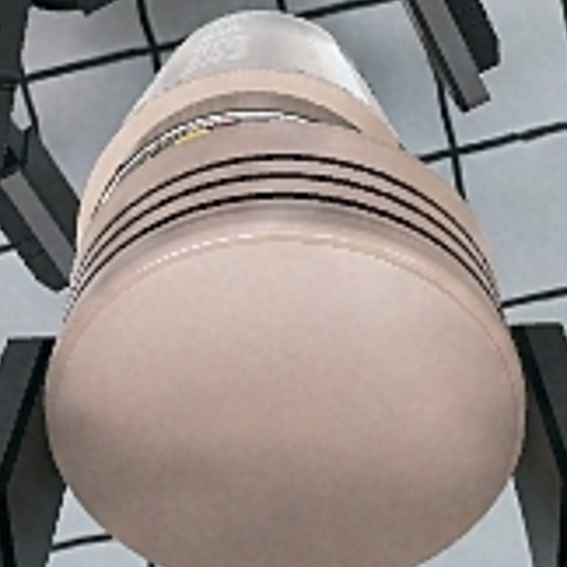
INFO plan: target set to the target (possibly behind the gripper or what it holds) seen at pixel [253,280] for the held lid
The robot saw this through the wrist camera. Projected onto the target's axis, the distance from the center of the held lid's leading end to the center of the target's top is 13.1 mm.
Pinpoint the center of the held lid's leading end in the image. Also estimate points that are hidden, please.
[283, 307]
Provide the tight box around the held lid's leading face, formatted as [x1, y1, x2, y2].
[71, 120, 498, 466]
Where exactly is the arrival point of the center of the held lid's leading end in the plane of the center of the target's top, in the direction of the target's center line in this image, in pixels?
[282, 282]
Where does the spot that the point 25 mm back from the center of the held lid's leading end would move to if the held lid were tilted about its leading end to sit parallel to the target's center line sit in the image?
[284, 365]
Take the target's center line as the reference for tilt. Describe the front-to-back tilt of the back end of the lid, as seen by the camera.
Leaning away from the camera
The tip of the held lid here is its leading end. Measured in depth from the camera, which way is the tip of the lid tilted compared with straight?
Toward the camera
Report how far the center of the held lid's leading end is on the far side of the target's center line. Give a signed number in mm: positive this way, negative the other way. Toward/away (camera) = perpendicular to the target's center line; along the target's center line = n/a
+0.3
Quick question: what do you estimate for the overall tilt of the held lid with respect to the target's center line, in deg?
19°
